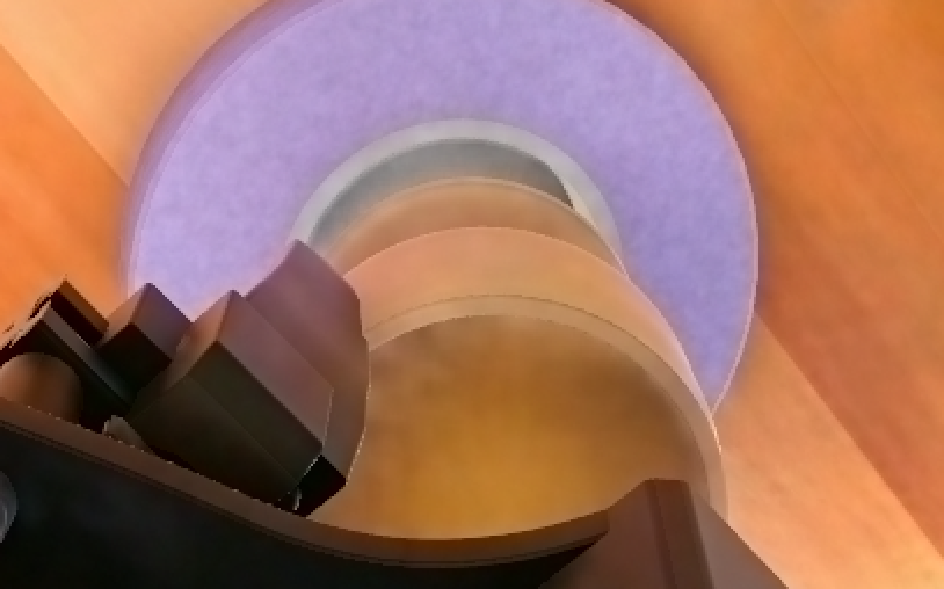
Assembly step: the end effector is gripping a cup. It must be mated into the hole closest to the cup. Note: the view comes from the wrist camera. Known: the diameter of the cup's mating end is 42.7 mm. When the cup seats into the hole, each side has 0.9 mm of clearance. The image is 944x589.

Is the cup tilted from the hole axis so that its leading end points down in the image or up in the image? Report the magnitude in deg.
Down, 1 degree
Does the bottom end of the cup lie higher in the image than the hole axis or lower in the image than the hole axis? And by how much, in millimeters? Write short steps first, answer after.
Leading end at (469,341), hole at (452,293)
Gap along the axis ≈ 25.7 mm
Pushed straight in, it lands at (424,280)
Its miss has a component of 15.2 px up in the image
Scale that way ≈ 6.85 px/mm
Offset = 15.2 / 6.85 = 2.2 mm
So: Higher, 2.2 mm
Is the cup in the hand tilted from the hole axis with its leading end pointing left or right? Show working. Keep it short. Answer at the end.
Leading end at (469,341)
50 mm back along its center line: (489,499)
If it were straight, that would be at (588,506)
The difference has a component of 96.7 px left
At about 9.66 px/mm, that's 96.7 / 9.66 = 10.0 mm
Its back end leans asin(10.0 / 50) = 12° that way, so its leading end points right
So: Right
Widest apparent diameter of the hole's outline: 320 px
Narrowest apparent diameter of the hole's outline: 293 px
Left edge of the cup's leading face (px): (299,340)
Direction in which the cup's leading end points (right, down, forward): [0.03, -0.29, 0.96]
